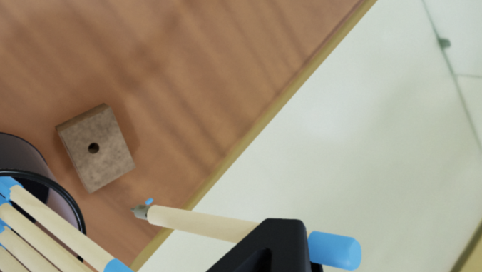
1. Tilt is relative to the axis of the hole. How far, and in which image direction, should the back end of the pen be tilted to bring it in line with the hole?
15° to the left

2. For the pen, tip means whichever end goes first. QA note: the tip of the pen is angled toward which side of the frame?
Left

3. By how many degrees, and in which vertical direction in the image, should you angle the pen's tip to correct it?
13° up

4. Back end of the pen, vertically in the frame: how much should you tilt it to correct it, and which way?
13°, down

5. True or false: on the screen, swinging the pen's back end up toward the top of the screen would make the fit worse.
True

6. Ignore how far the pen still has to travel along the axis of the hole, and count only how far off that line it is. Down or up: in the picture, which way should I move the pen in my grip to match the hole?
up

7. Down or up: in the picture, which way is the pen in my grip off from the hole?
down

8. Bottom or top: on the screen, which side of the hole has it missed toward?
bottom

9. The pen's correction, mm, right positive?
6.4 mm
